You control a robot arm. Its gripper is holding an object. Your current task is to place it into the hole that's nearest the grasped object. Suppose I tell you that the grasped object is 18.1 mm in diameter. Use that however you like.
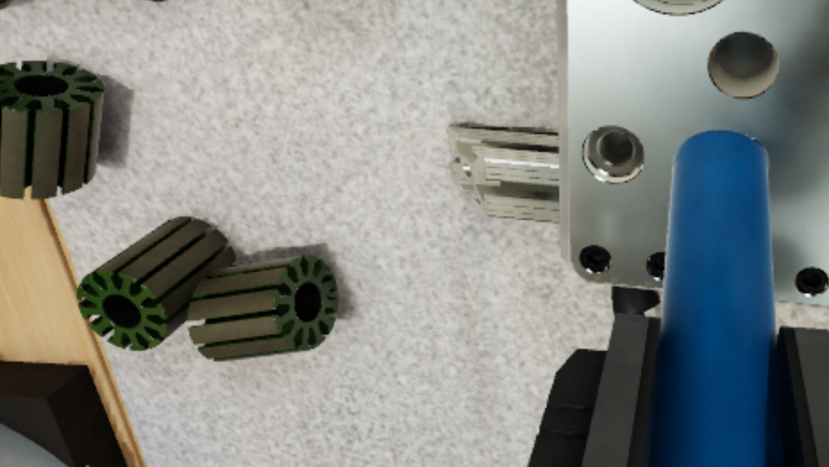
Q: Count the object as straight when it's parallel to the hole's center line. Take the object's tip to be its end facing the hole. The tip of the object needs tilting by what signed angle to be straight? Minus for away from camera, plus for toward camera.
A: -21°
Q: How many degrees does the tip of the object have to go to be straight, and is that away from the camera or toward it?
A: 21°, away from the camera
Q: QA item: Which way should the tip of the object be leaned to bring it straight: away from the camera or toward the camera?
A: The tip should be leaned 21° away from the camera.
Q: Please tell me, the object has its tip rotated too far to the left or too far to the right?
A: Too far to the left.
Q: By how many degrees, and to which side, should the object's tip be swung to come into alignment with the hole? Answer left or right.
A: 4 degrees, right
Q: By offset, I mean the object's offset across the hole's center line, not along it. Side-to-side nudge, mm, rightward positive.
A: 3.3 mm
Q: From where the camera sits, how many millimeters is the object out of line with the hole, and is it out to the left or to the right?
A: 3.3 mm, to the left
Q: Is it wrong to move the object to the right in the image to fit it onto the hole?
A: No
